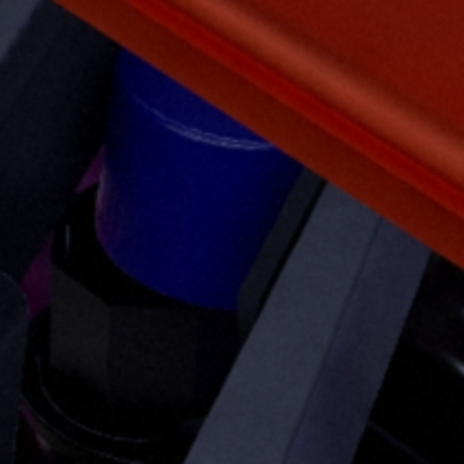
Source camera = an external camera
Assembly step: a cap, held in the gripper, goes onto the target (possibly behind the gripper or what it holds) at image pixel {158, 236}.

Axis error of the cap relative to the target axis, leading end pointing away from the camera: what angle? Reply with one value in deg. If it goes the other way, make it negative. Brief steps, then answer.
Leading end at (234, 229)
10 mm back along its center line: (243, 146)
If it were straight, that would be at (238, 153)
The difference has a component of 6.9 px away from the camera
At about 6.33 px/mm, that's 6.9 / 6.33 = 1.1 mm
Its upper end leans asin(1.1 / 10) = 6° that way, so its leading end points toward the camera
=> -6
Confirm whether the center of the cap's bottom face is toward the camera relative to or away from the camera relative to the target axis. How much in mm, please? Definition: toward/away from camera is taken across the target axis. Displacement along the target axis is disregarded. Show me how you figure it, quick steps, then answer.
Leading end at (234, 229), target at (158, 236)
Gap along the axis ≈ 4.2 mm
Pushed straight on, it lands at (233, 260)
Its miss has a component of 20.4 px toward the camera
Scale that way ≈ 6.4 px/mm
Offset = 20.4 / 6.4 = 3.2 mm
=> Toward, 3.2 mm
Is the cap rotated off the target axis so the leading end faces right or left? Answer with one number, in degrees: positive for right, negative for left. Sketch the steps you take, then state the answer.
Leading end at (234, 229)
10 mm back along its center line: (243, 146)
If it were straight, that would be at (238, 153)
The difference has a component of 4.1 px right
At about 10.04 px/mm, that's 4.1 / 10.04 = 0.4 mm
Its upper end leans asin(0.4 / 10) = 2° that way, so its leading end points left
=> -2
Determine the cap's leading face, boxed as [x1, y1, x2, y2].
[95, 153, 374, 312]
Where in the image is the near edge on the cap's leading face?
(233, 312)
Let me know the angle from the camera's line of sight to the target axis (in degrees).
49°
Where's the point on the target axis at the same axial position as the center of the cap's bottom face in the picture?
(159, 206)
